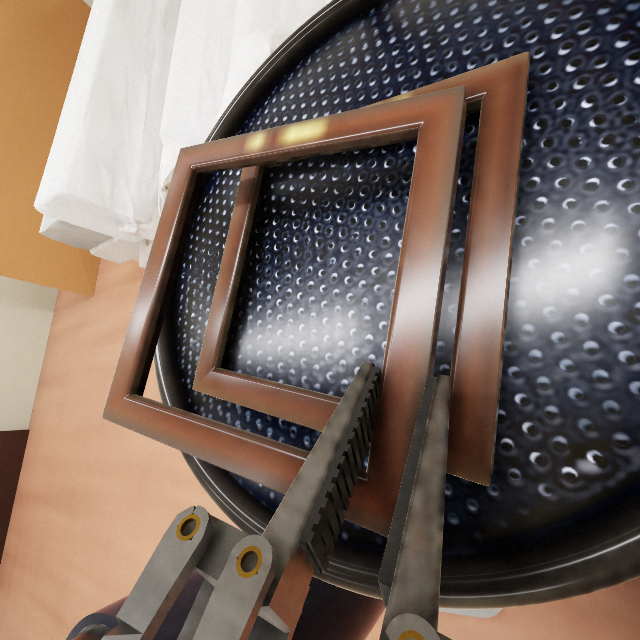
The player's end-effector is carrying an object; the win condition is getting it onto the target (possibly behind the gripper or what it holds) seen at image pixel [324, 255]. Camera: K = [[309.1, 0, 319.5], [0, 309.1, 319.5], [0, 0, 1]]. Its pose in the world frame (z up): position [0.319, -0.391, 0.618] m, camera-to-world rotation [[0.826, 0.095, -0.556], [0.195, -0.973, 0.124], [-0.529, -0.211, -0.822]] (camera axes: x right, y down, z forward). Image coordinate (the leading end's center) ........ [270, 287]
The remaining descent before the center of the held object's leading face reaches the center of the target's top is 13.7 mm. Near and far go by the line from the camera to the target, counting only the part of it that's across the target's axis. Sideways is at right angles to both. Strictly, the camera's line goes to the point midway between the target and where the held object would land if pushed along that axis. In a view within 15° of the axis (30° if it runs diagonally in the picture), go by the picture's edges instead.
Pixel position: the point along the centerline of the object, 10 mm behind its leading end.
[259, 281]
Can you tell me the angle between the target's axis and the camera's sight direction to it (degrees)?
40 degrees
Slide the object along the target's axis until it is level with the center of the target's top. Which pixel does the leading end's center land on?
[285, 294]
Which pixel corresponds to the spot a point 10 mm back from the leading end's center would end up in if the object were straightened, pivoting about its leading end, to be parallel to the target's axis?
[257, 281]
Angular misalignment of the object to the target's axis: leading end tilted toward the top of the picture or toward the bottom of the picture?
Down
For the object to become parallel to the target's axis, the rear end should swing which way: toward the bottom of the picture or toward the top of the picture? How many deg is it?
Down, 4 degrees
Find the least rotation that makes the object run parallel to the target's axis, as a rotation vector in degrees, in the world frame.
[2, -7, 0]
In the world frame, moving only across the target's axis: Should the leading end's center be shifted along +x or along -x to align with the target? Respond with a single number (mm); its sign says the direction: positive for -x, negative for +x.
-21.8
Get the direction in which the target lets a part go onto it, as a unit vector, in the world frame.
[0.00, 0.00, -1.00]
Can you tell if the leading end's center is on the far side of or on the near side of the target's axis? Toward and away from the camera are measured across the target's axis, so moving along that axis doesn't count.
Far side
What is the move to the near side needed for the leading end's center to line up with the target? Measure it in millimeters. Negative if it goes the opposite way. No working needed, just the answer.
+11.1
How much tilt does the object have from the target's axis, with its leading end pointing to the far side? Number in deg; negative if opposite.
+6
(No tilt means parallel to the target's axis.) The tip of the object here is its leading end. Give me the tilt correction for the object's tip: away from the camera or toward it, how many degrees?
Toward the camera, 6°
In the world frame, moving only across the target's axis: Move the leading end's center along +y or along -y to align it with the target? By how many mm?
+y, 23.4 mm
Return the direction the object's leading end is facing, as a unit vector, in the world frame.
[-0.12, -0.03, -0.99]
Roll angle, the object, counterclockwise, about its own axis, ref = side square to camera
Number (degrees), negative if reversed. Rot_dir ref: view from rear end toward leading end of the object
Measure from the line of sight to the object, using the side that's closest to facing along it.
+21
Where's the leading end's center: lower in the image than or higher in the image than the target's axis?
Lower
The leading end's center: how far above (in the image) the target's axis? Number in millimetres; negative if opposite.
-29.9
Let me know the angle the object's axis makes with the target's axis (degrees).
7 degrees
